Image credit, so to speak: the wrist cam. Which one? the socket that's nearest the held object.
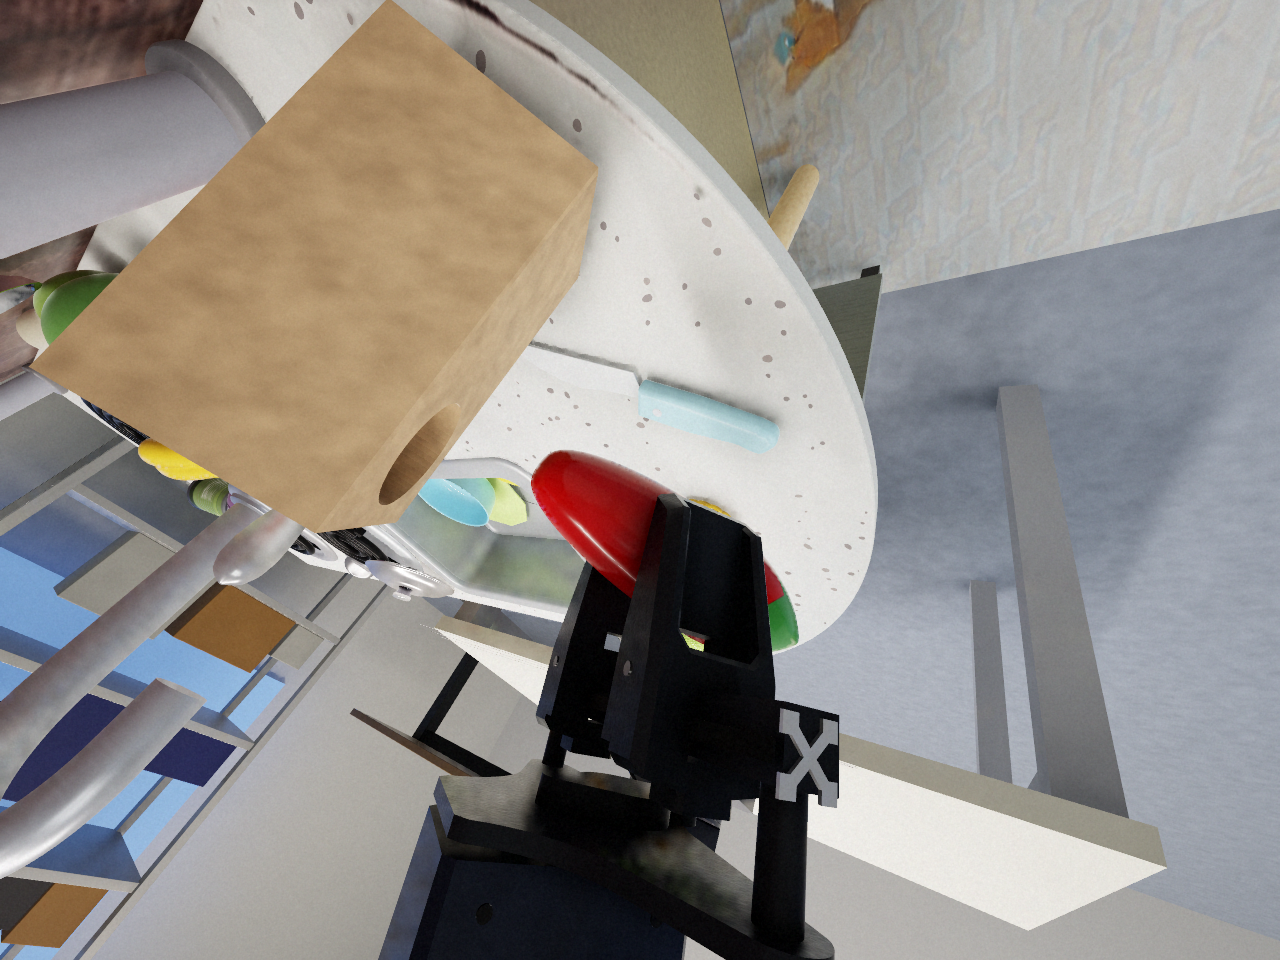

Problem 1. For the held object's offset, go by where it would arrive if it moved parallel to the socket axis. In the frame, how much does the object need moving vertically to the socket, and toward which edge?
13 mm, toward the bottom edge
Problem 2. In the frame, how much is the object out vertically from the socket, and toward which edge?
13 mm, toward the top edge
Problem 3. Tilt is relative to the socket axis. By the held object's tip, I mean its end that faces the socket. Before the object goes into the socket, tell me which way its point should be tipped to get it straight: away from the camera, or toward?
Away
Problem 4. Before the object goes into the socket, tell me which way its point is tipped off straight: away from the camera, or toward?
Toward
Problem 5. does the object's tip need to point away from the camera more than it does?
yes
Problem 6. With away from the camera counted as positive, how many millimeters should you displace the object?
12 mm
